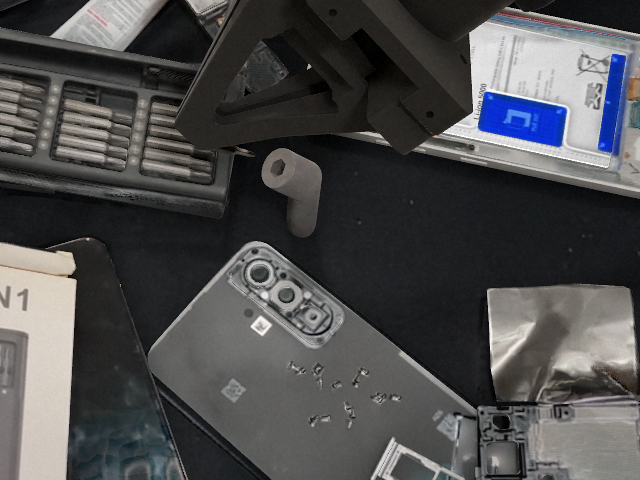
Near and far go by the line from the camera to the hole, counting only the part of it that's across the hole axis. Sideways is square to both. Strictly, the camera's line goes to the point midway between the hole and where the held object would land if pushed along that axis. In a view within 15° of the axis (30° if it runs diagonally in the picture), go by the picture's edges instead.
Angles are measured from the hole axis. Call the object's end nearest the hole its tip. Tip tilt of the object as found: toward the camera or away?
As found, the tip is tilted 15° toward the camera.
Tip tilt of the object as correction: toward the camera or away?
As correction, the tip should be tilted 15° away from the camera.
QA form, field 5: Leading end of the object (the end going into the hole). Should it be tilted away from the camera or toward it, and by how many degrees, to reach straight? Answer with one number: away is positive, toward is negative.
15°
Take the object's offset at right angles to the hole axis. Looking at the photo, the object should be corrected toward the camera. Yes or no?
No
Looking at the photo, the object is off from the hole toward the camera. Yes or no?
Yes
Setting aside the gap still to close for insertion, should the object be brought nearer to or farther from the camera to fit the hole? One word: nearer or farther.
farther
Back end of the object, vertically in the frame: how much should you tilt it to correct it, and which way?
10°, up
